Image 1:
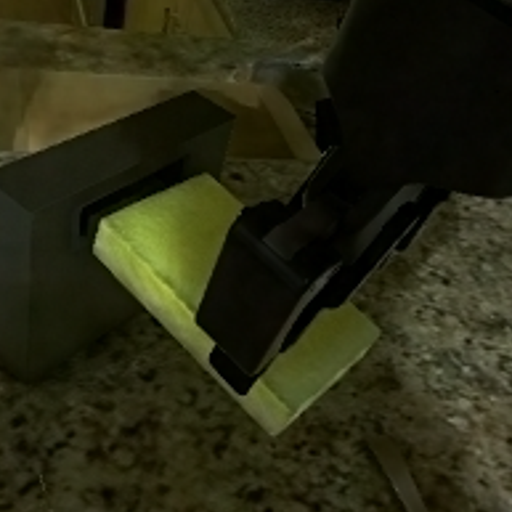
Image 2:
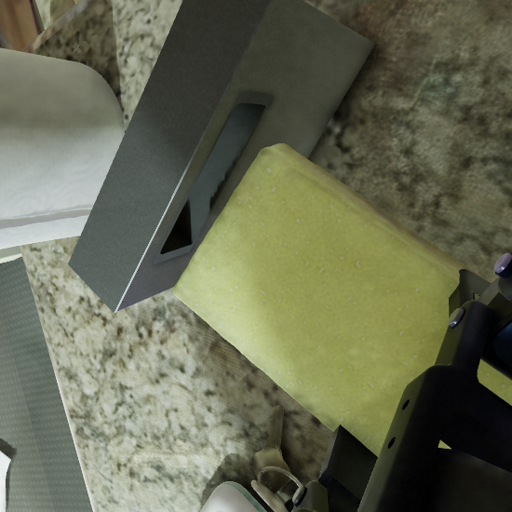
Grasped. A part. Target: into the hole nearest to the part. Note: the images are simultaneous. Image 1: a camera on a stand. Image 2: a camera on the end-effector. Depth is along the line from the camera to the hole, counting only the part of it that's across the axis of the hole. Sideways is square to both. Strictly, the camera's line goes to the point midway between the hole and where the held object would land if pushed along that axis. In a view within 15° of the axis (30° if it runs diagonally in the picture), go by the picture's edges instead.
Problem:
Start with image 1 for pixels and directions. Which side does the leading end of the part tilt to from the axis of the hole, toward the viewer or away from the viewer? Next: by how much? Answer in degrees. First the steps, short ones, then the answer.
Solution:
If it were straight, the part would be seen about 61° from end-on
It's seen about 65° from end-on
Its tail end leans 65 - 61 = 4° away from the viewer, so its leading end points toward the viewer
Answer: Toward, 4°

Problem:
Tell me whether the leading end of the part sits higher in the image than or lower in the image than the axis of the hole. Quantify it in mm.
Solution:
Higher, 1.3 mm

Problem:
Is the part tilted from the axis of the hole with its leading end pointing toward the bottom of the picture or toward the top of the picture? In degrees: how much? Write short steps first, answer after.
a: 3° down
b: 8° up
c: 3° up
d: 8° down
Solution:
Leading end at (149, 208)
50 mm back along its center line: (223, 279)
If it were straight, that would be at (231, 266)
The difference has a component of 15.2 px toward the bottom of the picture
At about 2.25 px/mm, that's 15.2 / 2.25 = 6.8 mm
Its tail end leans asin(6.8 / 50) = 8° that way, so its leading end points toward the top of the picture
Answer: b

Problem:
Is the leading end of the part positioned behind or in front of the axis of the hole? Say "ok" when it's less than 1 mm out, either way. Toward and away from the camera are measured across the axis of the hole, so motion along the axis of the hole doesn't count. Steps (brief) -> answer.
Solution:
Image 1: leading end at (149, 208), hole at (134, 200)
Image 2: leading end at (223, 217), hole at (212, 181)
Let g be the gap along the axis, d the offset away from image 1's camera, and s the offset downward in image 1
s ≈ -1.3 mm
In image 1 it looks 8.1 mm out along the axis: 0.86 g + 0.5 d = 8.1
In image 2 it looks 8.2 mm across the axis (down is positive): -0.93 d + 0.37 s = 8.2
Solving: g = 14.8 mm, d = -9.3 mm
Answer: In front

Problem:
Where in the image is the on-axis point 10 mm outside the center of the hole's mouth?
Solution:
(148, 210)

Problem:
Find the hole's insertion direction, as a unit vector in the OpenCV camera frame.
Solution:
[-0.76, -0.54, 0.35]

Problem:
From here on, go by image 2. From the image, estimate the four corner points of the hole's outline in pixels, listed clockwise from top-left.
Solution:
(237, 102), (266, 105), (191, 244), (158, 255)

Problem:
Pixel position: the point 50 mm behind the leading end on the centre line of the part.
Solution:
(334, 303)

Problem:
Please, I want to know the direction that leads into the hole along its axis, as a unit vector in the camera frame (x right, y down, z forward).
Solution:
[-0.72, -0.54, 0.44]

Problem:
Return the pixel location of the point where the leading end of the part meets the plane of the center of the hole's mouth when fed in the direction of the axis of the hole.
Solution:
(195, 194)

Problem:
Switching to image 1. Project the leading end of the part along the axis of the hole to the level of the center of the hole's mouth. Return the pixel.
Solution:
(127, 192)

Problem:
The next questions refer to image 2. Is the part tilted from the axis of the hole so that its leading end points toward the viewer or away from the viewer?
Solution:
Toward

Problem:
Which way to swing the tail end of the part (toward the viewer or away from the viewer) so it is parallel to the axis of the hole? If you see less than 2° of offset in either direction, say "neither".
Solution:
Toward
